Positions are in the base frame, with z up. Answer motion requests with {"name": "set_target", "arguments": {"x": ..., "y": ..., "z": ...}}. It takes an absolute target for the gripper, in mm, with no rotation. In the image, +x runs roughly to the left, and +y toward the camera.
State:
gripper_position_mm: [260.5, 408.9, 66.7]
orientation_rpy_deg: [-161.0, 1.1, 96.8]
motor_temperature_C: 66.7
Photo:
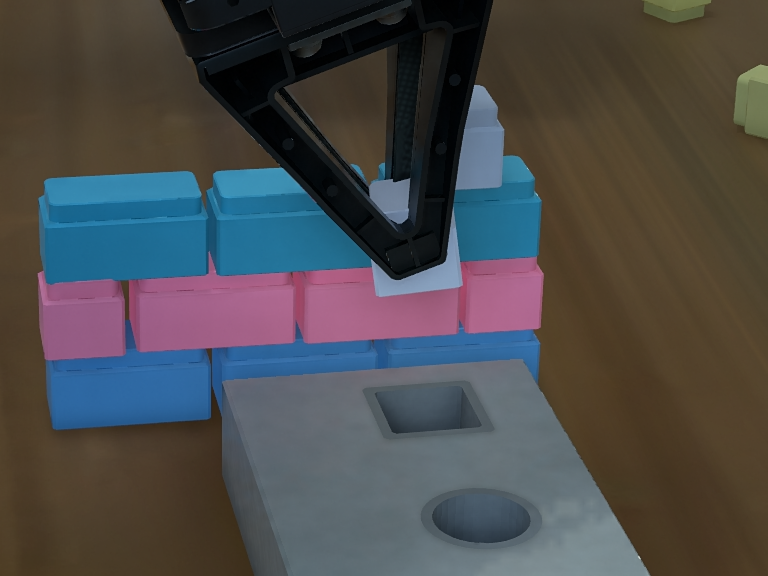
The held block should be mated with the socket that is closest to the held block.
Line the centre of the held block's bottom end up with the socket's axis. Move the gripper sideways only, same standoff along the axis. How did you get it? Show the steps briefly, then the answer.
Now at [260.5, 408.9, 66.7]
Move by [-2.5, 6.7, 0.0]
x: 260.5 - 2.5 = 258.0
y: 408.9 + 6.7 = 415.6
z: 66.7 + 0.0 = 66.7
Final answer: {"name": "set_target", "arguments": {"x": 258.0, "y": 415.6, "z": 66.7}}

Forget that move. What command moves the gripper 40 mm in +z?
{"name": "set_target", "arguments": {"x": 260.5, "y": 408.9, "z": 106.7}}
